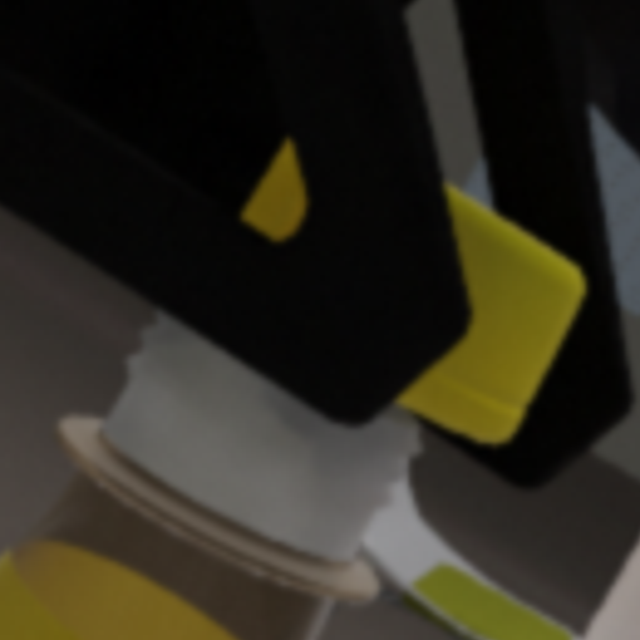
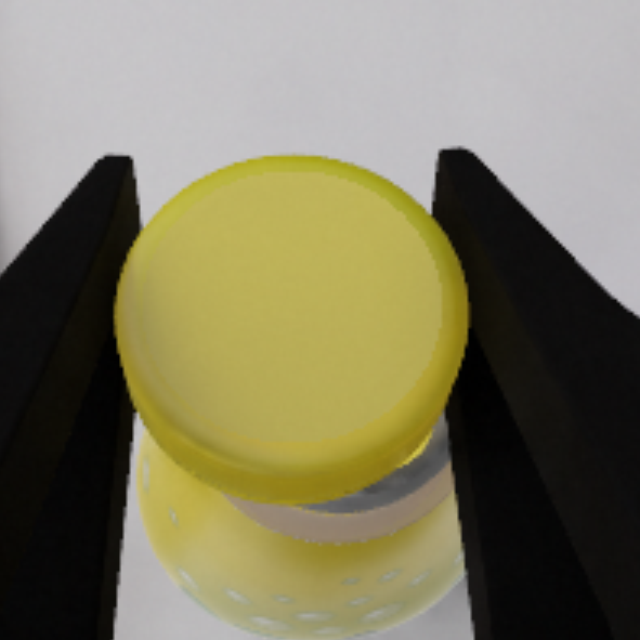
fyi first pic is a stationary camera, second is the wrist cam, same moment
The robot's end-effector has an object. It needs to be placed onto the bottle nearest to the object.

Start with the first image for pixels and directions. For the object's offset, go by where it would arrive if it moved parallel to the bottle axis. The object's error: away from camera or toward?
Away from the camera.
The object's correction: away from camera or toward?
Toward the camera.
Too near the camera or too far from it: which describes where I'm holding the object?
Too far from it.
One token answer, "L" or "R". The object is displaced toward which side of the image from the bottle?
R
